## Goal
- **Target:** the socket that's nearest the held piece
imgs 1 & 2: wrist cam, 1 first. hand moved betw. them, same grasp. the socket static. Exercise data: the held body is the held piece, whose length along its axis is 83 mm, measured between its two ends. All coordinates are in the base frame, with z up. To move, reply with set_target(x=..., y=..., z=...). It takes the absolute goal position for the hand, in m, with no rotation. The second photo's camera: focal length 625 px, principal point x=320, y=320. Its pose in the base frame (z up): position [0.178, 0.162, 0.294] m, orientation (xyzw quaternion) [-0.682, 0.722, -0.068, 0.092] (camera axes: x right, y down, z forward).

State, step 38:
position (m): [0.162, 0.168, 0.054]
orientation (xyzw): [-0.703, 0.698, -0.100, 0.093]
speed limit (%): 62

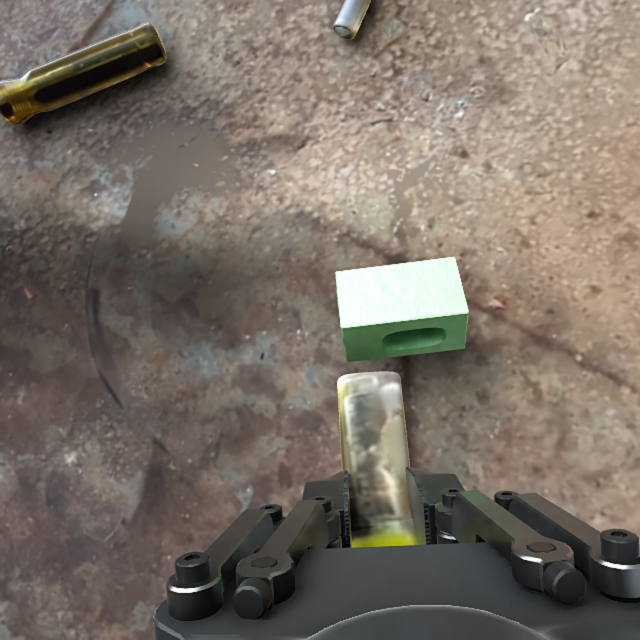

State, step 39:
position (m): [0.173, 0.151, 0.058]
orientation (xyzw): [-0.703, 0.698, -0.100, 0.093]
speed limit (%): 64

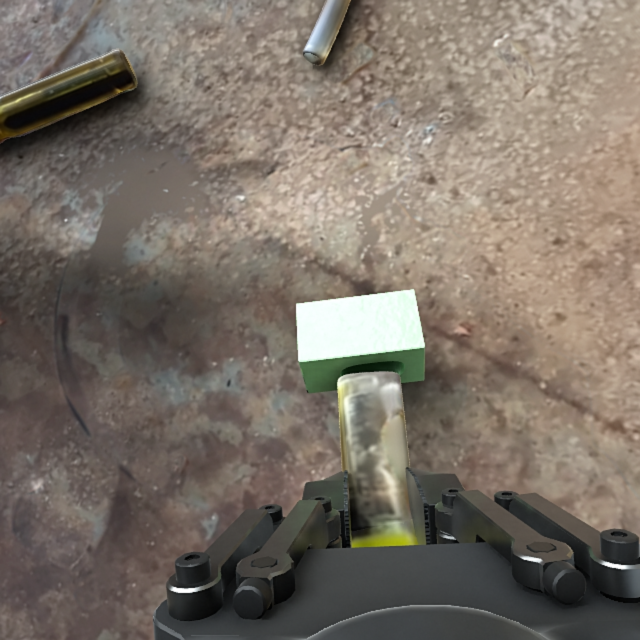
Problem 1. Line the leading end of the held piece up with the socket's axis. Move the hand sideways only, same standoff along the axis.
set_target(x=0.173, y=0.149, z=0.058)
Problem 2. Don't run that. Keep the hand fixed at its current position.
set_target(x=0.173, y=0.151, z=0.058)
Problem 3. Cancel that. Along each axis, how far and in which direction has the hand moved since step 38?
[0.011, -0.017, 0.004]
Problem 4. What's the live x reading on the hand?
0.173 m
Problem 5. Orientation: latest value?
[-0.703, 0.698, -0.100, 0.093]
